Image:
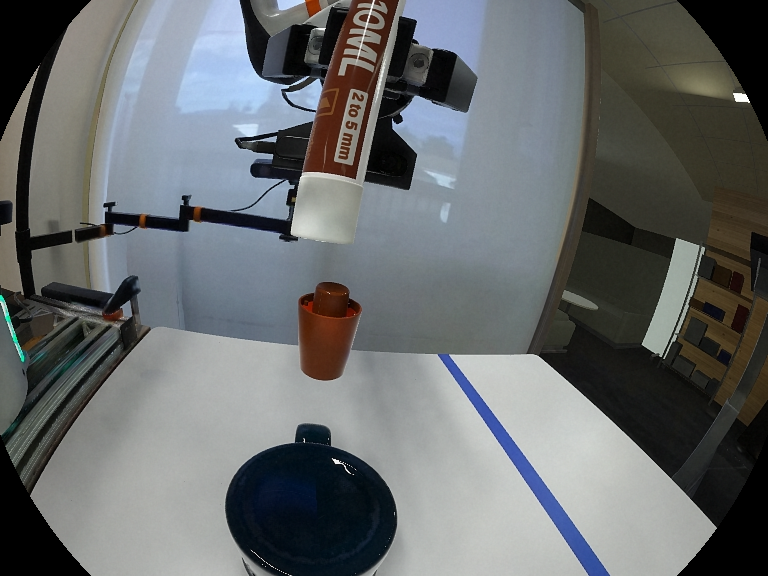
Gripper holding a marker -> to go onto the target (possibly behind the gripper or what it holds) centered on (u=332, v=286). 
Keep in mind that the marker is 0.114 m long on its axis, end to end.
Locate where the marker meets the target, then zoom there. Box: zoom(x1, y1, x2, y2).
zoom(220, 110, 430, 320)
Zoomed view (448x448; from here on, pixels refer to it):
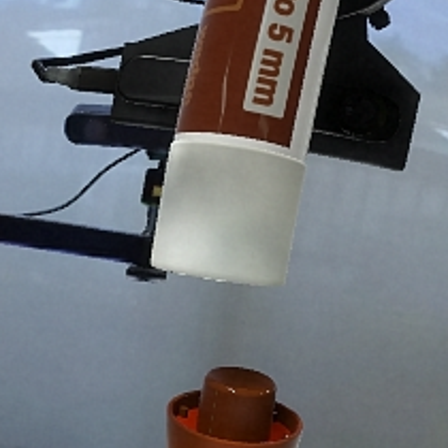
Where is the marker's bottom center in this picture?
(217, 274)
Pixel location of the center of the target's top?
(240, 377)
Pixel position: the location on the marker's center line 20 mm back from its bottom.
(245, 124)
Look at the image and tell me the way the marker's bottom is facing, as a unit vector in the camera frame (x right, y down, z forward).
[-0.18, 0.96, 0.21]
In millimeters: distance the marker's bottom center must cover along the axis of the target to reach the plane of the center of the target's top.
13 mm
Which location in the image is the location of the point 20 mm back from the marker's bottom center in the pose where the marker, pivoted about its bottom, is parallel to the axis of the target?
(244, 122)
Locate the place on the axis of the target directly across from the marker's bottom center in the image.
(256, 282)
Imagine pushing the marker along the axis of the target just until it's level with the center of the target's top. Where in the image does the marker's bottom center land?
(203, 369)
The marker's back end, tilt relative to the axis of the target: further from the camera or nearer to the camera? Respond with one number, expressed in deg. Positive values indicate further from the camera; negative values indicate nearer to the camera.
+5
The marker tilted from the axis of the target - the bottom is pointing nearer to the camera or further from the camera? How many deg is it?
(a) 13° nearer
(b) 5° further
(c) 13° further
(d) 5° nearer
d
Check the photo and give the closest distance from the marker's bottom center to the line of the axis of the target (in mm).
5
